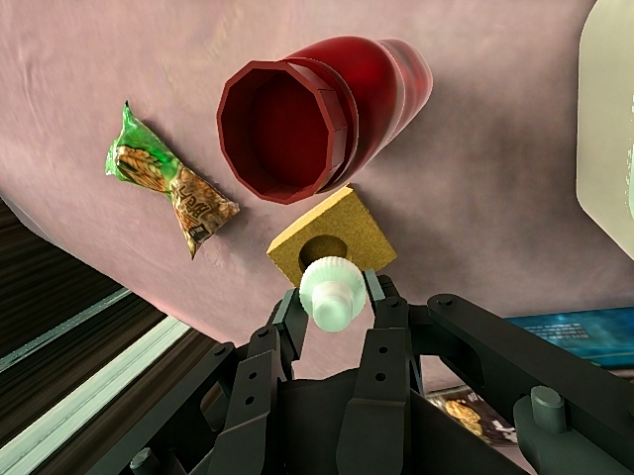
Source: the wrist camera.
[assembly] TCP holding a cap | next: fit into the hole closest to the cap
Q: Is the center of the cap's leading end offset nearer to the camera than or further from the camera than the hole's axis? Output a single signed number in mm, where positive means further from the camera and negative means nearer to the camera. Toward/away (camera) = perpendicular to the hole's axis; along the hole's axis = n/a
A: +3.2

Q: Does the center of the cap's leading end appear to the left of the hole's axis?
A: No

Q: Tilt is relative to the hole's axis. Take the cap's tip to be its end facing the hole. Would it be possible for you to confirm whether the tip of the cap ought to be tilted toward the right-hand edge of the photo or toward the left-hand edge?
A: It ought to be tilted toward the left-hand edge.

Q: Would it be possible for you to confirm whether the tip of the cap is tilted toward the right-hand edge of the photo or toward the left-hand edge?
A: It is tilted toward the right-hand edge.

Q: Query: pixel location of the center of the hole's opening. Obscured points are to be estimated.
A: (325, 260)

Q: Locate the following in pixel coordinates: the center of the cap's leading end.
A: (332, 285)

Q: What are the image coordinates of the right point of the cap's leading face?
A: (364, 280)

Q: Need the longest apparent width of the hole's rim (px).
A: 53

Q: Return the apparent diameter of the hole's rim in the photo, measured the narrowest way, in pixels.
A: 49

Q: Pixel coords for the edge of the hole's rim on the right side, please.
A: (350, 254)

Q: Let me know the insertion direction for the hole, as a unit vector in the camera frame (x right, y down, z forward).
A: [-0.04, -0.26, 0.96]

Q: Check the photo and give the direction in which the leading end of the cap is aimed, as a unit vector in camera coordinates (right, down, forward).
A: [0.07, -0.26, 0.96]

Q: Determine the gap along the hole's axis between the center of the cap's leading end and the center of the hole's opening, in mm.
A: 36.9

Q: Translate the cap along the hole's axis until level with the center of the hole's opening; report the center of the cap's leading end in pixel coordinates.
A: (327, 263)
